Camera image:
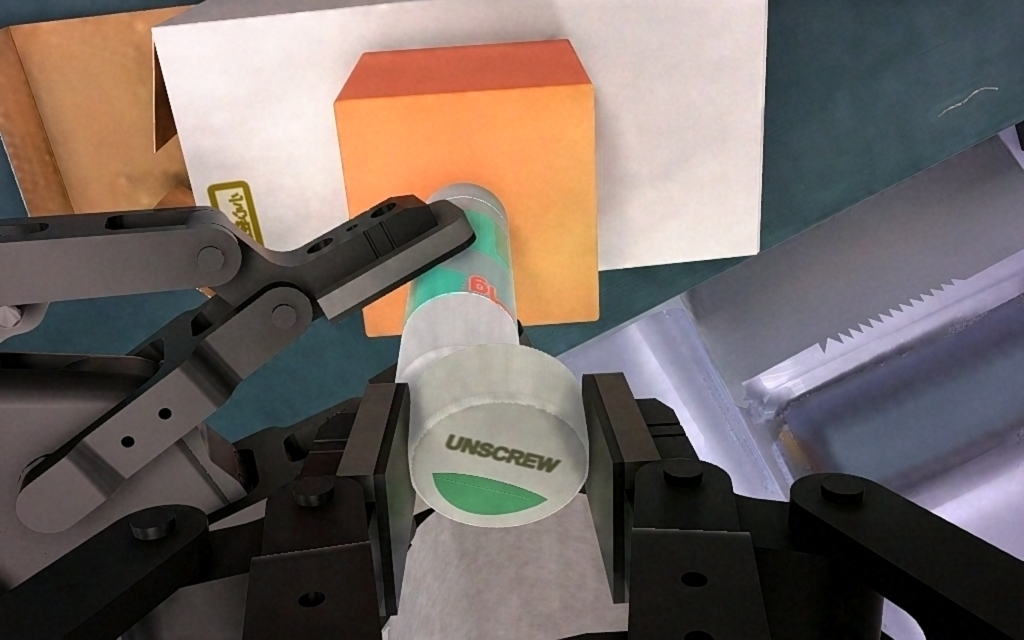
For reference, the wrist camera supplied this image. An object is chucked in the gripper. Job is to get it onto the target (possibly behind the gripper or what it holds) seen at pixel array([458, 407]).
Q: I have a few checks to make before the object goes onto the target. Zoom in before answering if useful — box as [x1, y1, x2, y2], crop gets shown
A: [290, 150, 700, 560]
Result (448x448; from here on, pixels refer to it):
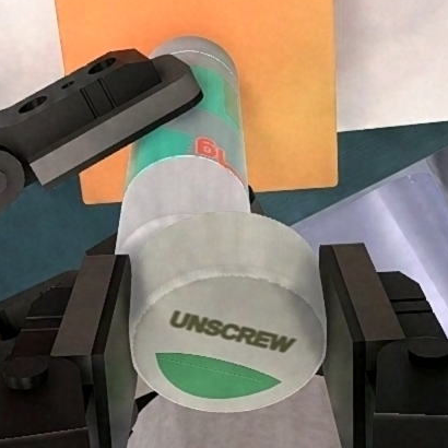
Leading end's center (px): (226, 286)
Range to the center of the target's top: 17.2 cm
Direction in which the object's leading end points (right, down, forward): [-0.04, -0.60, 0.80]
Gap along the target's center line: 5 mm
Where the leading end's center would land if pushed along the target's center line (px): (225, 270)
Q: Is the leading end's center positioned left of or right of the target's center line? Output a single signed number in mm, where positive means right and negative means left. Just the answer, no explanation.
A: 7
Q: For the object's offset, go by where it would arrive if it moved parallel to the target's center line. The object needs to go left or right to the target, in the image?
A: Left
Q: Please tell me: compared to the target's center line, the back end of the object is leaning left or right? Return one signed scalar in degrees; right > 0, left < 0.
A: 0.9
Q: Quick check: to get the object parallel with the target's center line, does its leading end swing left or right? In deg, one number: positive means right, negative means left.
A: 0.9
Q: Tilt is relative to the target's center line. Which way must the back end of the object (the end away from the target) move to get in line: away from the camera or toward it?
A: Toward it
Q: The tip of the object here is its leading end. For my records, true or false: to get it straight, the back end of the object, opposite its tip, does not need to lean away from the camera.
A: True
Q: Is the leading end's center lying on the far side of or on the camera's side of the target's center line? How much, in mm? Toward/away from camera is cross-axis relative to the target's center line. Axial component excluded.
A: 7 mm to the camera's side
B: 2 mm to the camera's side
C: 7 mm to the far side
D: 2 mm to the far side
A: B
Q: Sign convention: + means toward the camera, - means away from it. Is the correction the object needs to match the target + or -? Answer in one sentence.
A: The correction is -.
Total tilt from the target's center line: 10.1°
